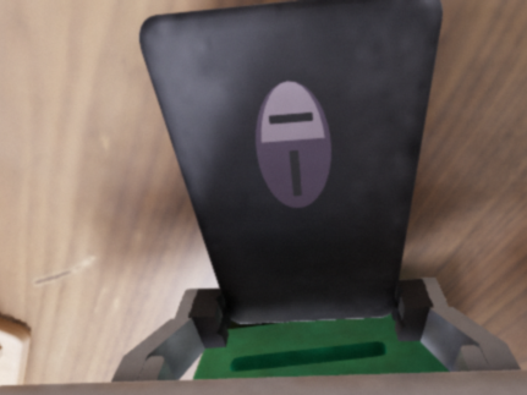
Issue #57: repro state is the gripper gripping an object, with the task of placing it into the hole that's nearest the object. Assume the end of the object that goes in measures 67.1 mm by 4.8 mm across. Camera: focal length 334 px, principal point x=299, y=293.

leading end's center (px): x=311, y=318
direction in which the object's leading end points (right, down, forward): [0.08, 0.72, 0.69]
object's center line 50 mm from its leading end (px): x=301, y=211
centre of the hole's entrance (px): x=306, y=356
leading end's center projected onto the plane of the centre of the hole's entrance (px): x=318, y=358
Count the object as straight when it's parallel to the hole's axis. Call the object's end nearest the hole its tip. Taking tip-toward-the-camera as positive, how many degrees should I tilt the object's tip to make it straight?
12 degrees
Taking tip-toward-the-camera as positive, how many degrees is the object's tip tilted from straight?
-12 degrees
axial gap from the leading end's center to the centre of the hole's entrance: 22.7 mm
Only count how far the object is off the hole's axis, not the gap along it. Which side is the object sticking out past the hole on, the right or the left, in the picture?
right
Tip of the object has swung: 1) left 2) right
1
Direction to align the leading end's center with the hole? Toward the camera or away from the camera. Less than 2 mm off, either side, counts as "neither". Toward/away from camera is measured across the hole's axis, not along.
away
